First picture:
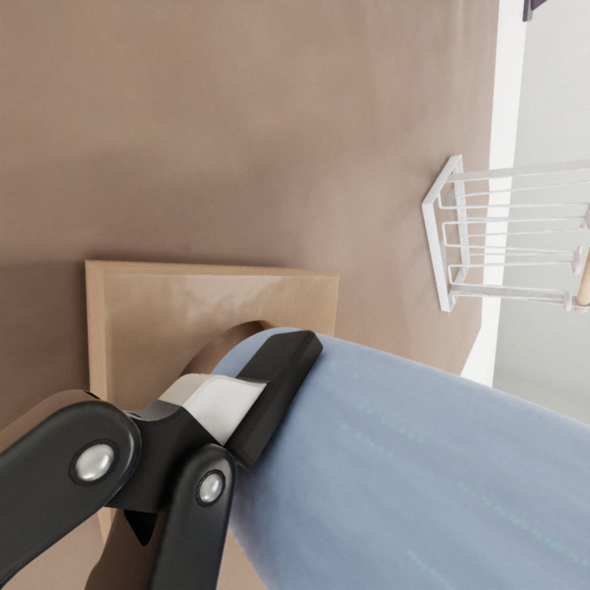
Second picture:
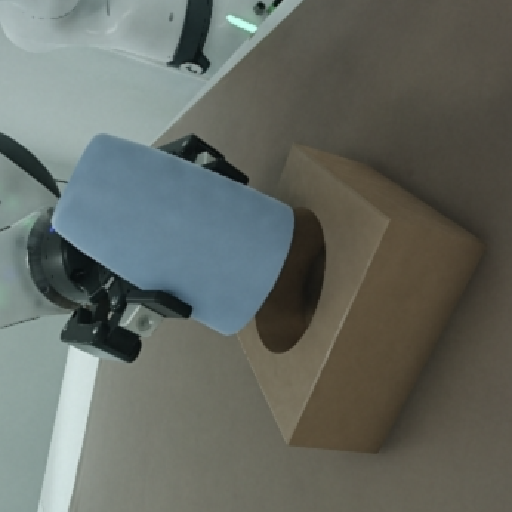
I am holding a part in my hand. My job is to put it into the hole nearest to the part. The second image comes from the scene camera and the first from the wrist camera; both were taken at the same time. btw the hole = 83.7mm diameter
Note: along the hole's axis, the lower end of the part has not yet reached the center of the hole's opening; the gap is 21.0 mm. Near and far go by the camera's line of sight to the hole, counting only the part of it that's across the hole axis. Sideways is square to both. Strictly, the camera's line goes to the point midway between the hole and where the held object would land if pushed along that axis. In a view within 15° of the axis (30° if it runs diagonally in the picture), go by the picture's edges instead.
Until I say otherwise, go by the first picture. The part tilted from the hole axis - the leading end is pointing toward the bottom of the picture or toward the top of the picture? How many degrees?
down, 1°
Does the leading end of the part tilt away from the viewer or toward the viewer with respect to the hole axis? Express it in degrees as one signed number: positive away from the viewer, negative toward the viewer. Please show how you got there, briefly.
If it were straight, the part would be seen about 52° from end-on
It's seen about 37° from end-on
Its back end leans 52 - 37 = 15° toward the viewer, so its leading end points away from the viewer
Answer: +15
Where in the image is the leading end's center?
(280, 412)
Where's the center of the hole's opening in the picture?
(249, 400)
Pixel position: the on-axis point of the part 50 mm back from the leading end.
(363, 470)
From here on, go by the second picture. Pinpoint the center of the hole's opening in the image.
(286, 279)
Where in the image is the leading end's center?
(255, 269)
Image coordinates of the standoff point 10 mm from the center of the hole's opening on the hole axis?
(270, 275)
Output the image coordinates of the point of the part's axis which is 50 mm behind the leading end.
(174, 229)
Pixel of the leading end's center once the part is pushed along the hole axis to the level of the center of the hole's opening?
(289, 276)
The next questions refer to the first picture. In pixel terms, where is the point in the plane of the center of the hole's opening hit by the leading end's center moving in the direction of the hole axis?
(254, 392)
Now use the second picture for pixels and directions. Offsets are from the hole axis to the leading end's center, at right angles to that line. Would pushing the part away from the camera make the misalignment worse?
No
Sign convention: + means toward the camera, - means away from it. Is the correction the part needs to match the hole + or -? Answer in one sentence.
The correction is -.
